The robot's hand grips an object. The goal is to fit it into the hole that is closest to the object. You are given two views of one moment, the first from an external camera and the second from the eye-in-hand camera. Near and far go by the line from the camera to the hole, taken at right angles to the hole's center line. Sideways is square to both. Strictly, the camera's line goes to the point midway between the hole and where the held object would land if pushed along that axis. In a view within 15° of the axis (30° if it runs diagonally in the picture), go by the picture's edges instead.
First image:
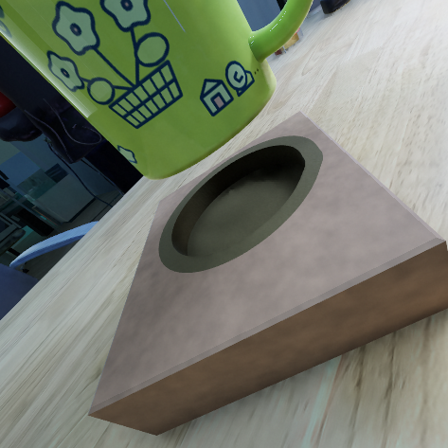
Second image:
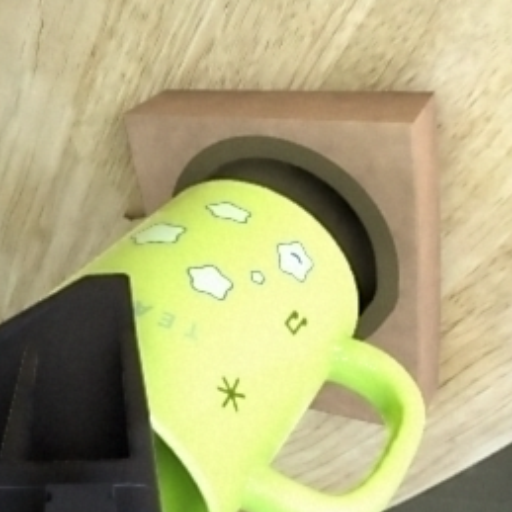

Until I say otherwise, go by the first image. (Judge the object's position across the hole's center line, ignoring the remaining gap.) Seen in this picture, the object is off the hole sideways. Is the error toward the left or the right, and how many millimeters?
Toward the right, 10.9 mm
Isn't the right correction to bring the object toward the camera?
Yes
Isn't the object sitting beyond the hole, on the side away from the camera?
Yes
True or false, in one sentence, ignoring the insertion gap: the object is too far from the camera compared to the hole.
True, it is too far from the camera.
